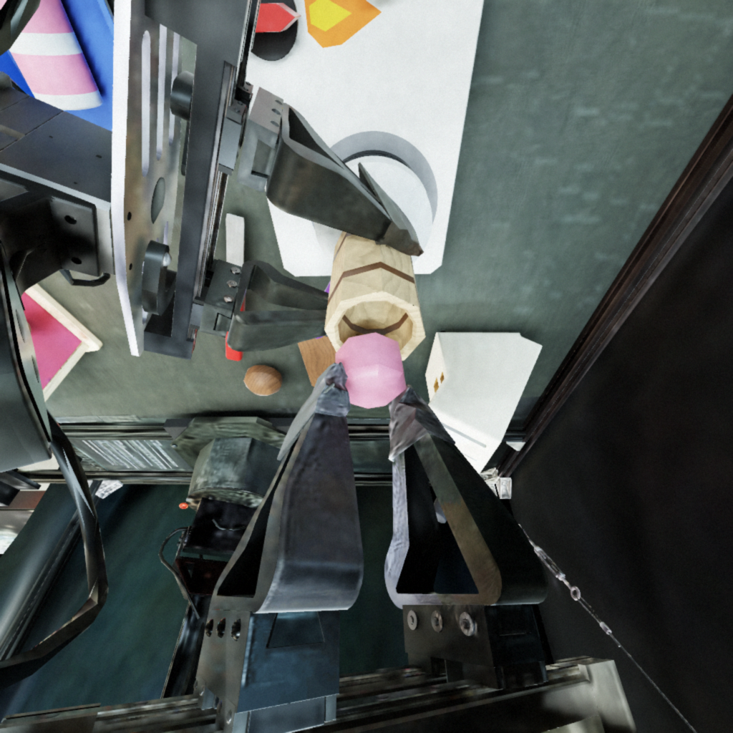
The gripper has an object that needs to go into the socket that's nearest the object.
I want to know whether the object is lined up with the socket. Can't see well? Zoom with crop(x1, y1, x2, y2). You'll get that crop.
crop(290, 250, 450, 410)
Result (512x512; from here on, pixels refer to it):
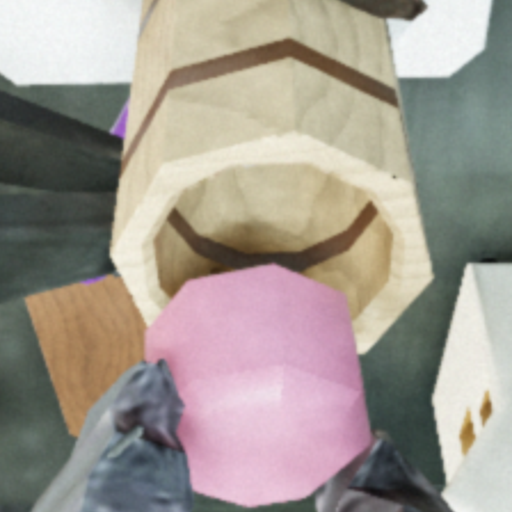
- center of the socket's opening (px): x=274, y=266
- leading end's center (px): x=251, y=314
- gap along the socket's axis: 5.9 mm
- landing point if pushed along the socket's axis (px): x=251, y=284
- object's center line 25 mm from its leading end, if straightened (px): x=250, y=459
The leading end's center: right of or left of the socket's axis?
left
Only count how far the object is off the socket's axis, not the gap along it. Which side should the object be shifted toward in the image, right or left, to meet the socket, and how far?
Right, 3.4 mm
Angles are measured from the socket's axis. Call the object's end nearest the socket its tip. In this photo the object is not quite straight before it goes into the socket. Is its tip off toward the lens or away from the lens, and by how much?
Toward the lens, 4°
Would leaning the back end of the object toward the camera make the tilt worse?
No
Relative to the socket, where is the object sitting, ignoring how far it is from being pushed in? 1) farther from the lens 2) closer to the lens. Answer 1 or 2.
1
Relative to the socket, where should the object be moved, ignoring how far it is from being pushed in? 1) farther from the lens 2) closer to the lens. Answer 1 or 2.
2
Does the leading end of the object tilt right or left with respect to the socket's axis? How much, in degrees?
left, 3 deg
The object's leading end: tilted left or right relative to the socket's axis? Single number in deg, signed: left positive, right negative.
3
